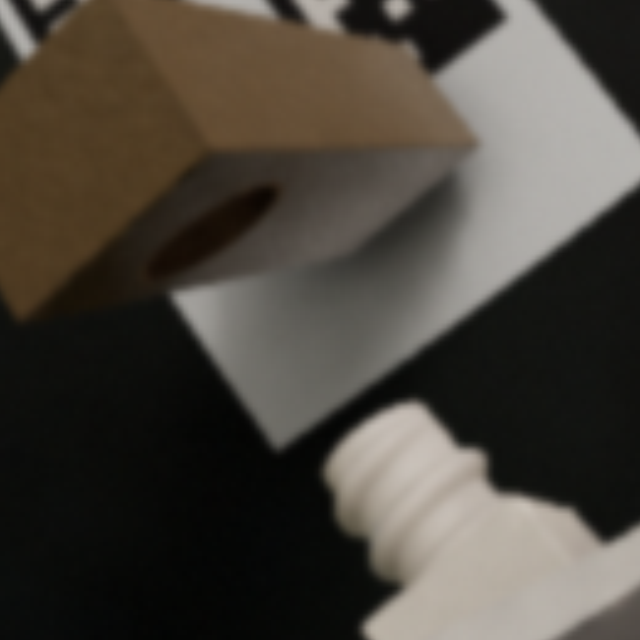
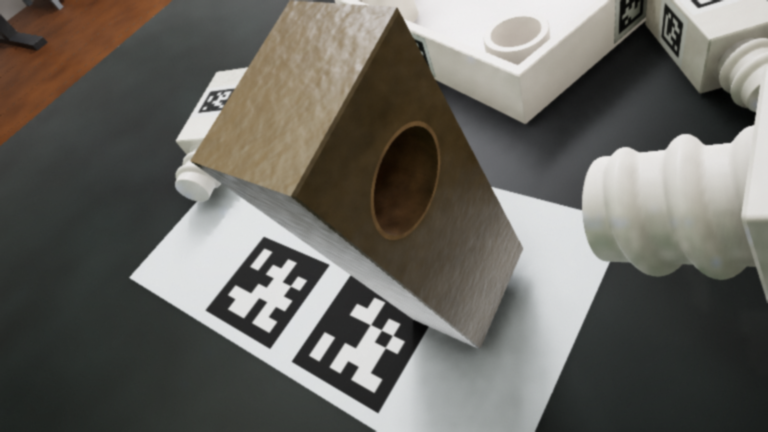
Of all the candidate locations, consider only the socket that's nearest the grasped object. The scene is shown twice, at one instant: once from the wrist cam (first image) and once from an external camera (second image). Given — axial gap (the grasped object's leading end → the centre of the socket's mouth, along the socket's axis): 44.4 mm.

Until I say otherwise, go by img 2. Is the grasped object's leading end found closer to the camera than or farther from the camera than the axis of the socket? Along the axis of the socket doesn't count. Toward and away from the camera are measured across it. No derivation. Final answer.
Closer

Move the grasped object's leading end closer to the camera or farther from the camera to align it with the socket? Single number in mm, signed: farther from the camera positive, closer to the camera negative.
1.7

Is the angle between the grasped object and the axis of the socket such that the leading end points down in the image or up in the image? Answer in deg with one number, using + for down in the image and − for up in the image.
16

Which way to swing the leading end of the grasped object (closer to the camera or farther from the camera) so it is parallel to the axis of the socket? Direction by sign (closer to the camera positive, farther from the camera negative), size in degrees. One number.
13

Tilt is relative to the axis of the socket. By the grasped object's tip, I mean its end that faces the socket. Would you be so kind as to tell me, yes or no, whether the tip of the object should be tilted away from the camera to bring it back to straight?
No

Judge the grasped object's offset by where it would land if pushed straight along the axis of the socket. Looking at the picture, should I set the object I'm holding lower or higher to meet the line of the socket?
lower

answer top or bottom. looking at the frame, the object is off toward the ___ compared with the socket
top
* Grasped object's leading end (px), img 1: [374, 443]
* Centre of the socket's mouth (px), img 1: [212, 233]
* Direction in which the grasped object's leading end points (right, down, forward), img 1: [-0.57, -0.58, 0.58]
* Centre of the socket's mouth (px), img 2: [408, 181]
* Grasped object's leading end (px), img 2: [604, 209]
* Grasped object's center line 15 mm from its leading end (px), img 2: [693, 205]
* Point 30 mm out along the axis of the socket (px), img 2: [527, 215]
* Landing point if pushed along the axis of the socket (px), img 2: [410, 160]
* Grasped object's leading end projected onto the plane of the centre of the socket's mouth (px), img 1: [218, 220]

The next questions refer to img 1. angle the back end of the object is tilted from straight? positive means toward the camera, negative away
+20°

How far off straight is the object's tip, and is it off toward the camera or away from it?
20°, away from the camera
